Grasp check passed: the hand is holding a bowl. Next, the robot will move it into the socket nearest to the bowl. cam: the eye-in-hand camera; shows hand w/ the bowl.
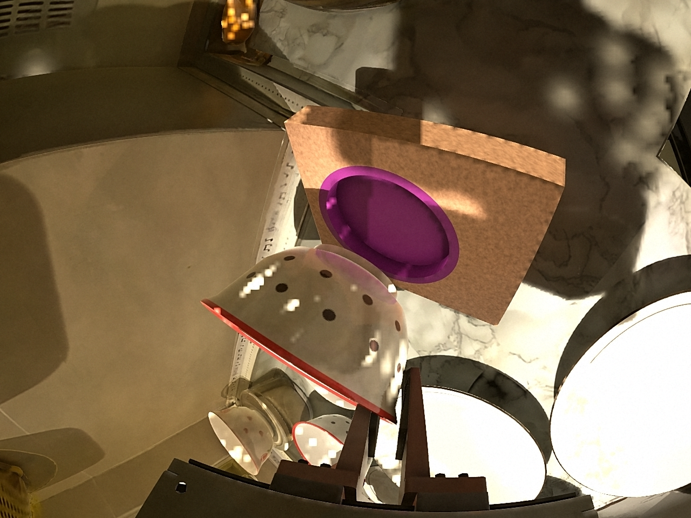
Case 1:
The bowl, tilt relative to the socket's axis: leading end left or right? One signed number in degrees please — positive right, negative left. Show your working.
Leading end at [353, 275]
50 mm back along its center line: [305, 352]
If it were straight, that would be at [302, 349]
The difference has a component of 3.7 px right
At about 1.98 px/mm, that's 3.7 / 1.98 = 1.9 mm
Its rear end leans asin(1.9 / 50) = 2° that way, so its leading end points left
Answer: -2
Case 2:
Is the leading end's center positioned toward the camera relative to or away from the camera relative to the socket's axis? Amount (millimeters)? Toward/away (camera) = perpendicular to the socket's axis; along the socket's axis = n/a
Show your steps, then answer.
Leading end at [353, 275], socket at [384, 232]
Gap along the axis ≈ 25.0 mm
Pushed straight in, it lands at [375, 244]
Its miss has a component of 15.3 px away from the camera
Scale that way ≈ 0.98 px/mm
Offset = 15.3 / 0.98 = 15.6 mm
Answer: Away, 15.6 mm
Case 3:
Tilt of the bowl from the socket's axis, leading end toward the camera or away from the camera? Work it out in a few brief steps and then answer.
If it were straight, the bowl would be seen about 64° from end-on
It's seen about 69° from end-on
Its rear end leans 69 - 64 = 5° away from the camera, so its leading end points toward the camera
Answer: Toward
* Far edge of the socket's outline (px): [365, 260]
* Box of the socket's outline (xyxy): [326, 175, 448, 277]
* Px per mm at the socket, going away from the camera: 1.1
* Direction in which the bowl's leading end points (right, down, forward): [0.50, -0.77, 0.39]
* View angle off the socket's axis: 54 degrees
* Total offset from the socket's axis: 15.6 mm
